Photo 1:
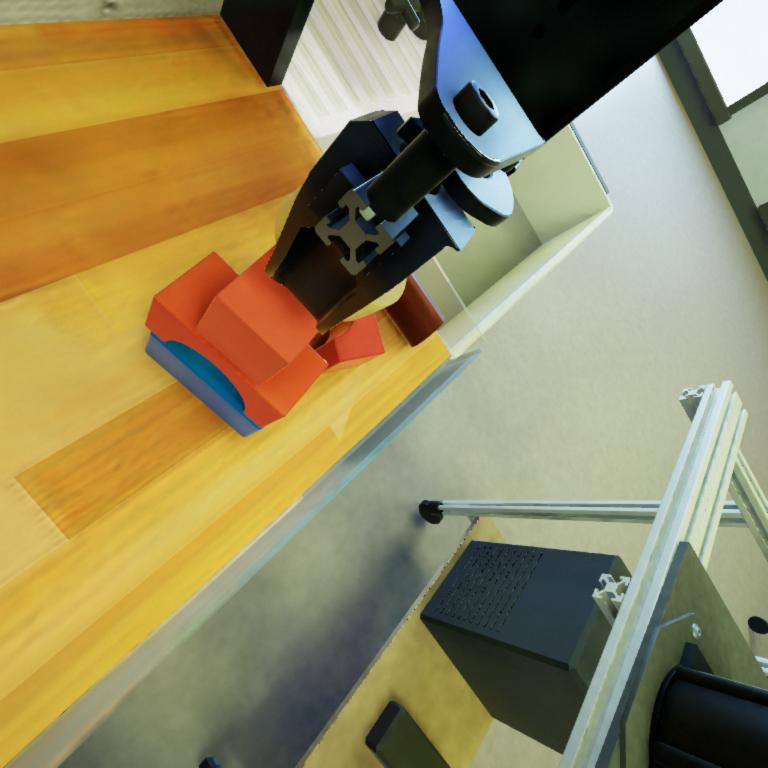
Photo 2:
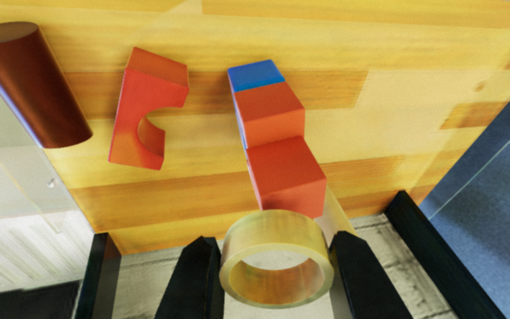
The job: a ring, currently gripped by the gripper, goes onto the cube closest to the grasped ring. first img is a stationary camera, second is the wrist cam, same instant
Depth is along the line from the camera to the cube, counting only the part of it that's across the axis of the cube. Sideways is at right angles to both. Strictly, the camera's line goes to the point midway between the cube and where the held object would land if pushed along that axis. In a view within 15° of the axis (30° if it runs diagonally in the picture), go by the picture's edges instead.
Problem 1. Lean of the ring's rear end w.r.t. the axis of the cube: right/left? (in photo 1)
Right
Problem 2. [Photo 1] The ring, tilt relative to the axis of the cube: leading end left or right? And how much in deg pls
Left, 12°
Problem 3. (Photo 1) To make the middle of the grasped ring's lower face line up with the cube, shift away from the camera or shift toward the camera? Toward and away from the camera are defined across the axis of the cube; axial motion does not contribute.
Toward
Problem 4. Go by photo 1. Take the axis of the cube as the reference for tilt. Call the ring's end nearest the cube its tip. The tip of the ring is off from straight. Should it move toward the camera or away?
away
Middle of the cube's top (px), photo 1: (283, 301)
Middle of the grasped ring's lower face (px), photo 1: (328, 257)
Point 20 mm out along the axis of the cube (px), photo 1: (309, 275)
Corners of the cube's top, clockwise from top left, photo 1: (214, 294), (277, 241), (341, 307), (289, 365)
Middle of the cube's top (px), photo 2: (294, 208)
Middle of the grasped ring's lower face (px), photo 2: (274, 245)
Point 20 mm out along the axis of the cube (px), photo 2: (312, 248)
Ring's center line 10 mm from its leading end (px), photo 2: (275, 268)
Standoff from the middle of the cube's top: 14.4 mm
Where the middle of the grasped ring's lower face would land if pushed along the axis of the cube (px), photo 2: (265, 215)
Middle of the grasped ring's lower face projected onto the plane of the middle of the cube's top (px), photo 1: (309, 277)
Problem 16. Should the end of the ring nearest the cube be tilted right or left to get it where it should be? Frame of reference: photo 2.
left
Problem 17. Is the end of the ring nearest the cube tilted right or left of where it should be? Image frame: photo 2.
right
